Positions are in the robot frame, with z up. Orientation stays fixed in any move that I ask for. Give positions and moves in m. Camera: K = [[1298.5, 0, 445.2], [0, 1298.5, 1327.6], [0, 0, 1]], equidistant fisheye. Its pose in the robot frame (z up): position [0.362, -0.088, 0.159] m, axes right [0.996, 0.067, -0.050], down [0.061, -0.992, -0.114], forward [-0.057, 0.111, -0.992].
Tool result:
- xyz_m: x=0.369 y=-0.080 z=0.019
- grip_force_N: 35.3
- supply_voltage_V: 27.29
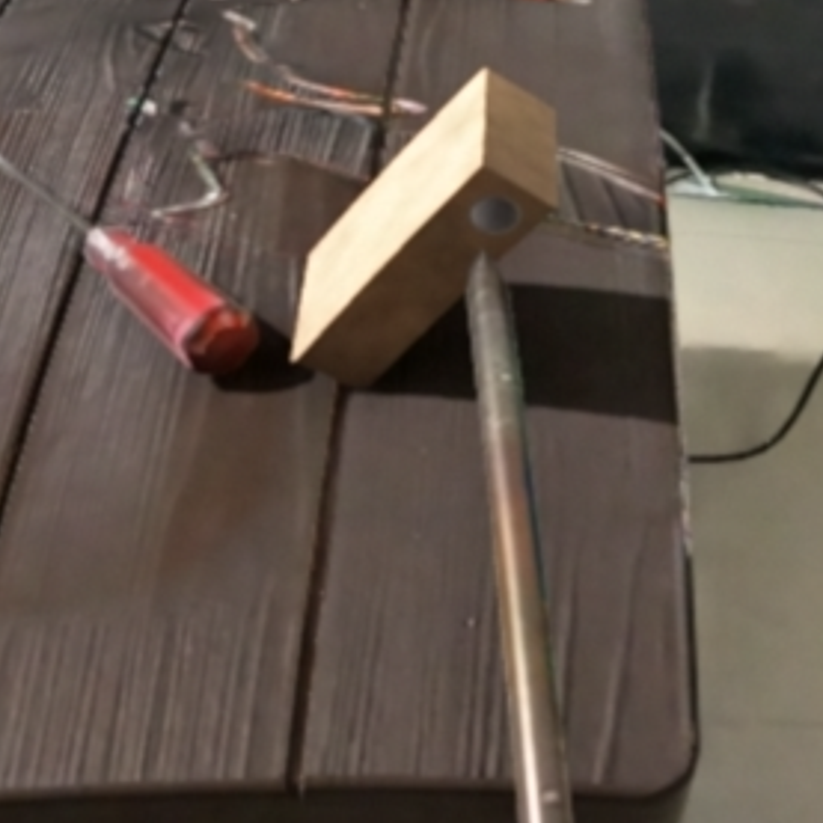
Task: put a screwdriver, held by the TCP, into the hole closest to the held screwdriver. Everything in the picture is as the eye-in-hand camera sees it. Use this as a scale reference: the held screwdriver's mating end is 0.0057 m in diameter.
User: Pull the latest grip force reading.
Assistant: 35.3 N
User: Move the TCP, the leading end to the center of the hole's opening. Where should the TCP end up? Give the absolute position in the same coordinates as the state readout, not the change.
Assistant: x=0.370 y=-0.070 z=0.019
